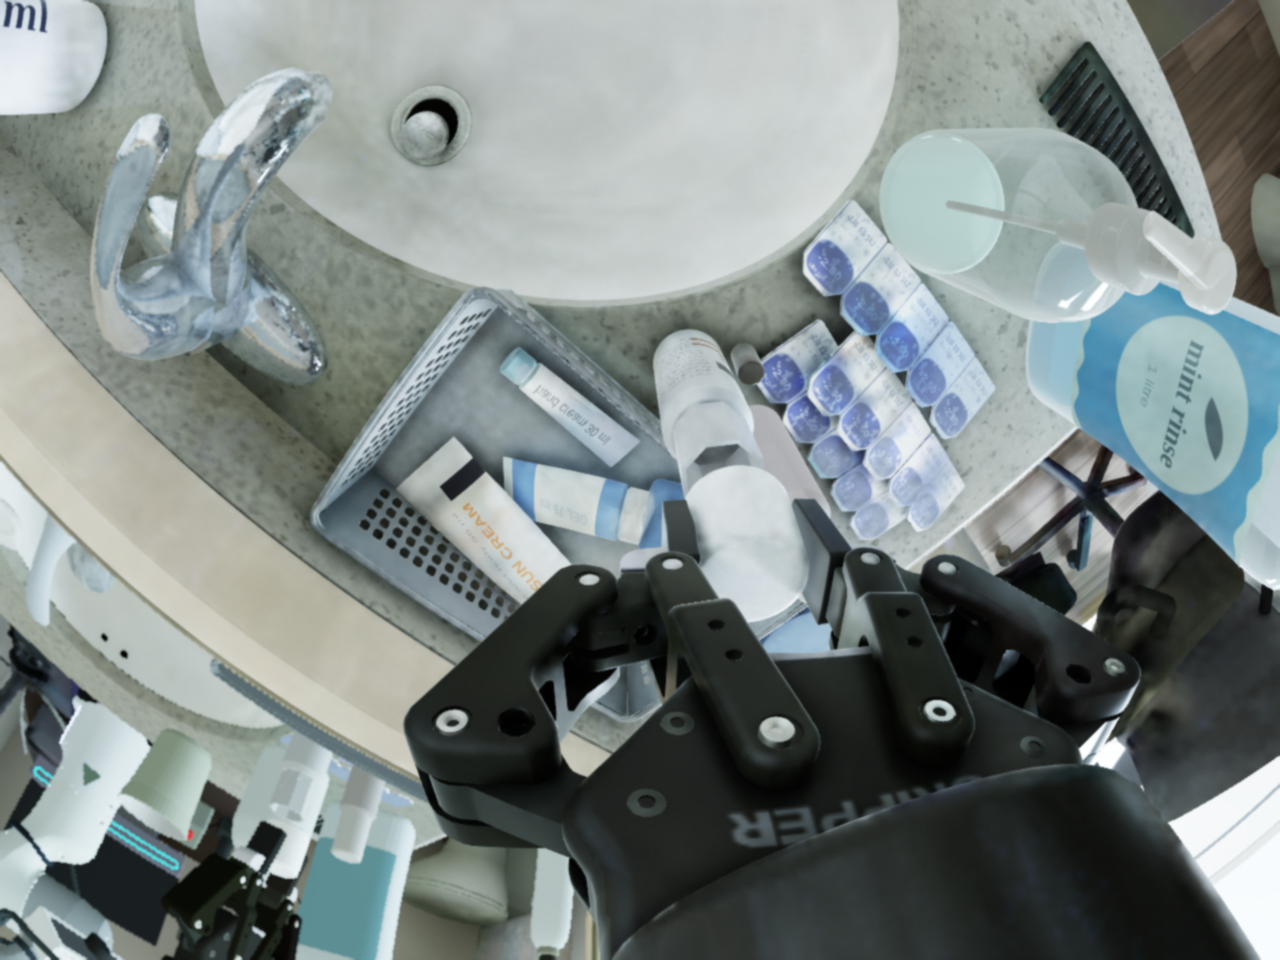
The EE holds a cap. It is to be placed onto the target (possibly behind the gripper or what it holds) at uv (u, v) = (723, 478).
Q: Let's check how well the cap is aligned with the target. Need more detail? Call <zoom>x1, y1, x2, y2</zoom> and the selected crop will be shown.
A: <zoom>580, 380, 820, 620</zoom>
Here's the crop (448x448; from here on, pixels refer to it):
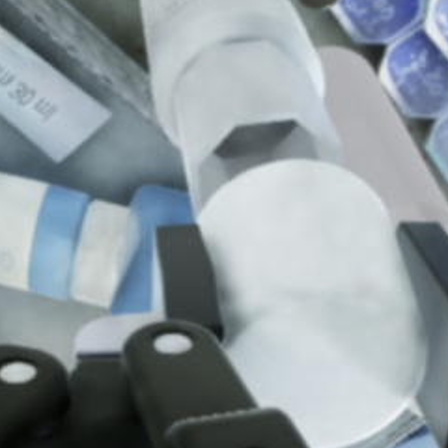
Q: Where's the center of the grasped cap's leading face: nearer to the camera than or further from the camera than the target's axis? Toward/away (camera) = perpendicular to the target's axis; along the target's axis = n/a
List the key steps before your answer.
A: Leading end at [289, 243], target at [268, 183]
Gap along the axis ≈ 12.2 mm
Pushed straight on, it lands at [277, 205]
Its miss has a component of 24.3 px further from the camera
Scale that way ≈ 4.81 px/mm
Offset = 24.3 / 4.81 = 5.1 mm
Answer: Further
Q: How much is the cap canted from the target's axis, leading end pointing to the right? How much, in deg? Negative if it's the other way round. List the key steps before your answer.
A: Leading end at [289, 243]
30 mm back along its center line: [316, 357]
If it were straight, that would be at [323, 356]
The difference has a component of 7.8 px to the left
At about 6.87 px/mm, that's 7.8 / 6.87 = 1.1 mm
Its rear end leans asin(1.1 / 30) = 2° that way, so its leading end points to the right
Answer: 2
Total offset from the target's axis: 5.1 mm
